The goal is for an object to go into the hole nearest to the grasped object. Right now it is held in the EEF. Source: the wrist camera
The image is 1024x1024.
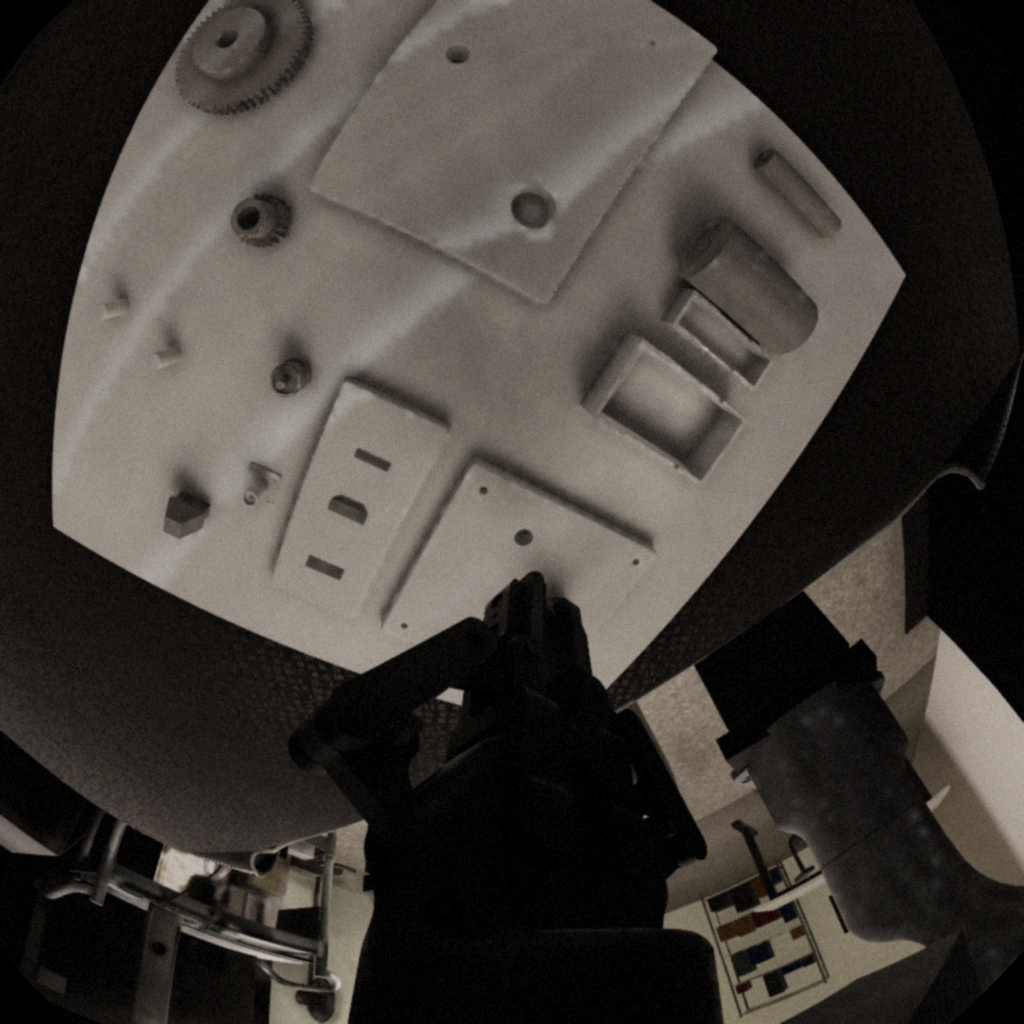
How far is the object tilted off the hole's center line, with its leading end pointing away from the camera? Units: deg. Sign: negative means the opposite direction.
5.3

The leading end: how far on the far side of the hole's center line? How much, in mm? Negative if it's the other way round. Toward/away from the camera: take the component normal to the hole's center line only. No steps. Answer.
2

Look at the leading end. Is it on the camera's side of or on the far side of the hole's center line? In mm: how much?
Far side, 2 mm

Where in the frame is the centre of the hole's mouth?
(523, 537)

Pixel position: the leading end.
(534, 578)

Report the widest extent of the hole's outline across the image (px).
19 px

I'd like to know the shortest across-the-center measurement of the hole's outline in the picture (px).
16 px

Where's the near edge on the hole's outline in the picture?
(521, 530)

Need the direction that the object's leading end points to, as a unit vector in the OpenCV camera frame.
[0.00, -0.41, 0.91]

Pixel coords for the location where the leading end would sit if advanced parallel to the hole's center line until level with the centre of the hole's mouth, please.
(524, 541)
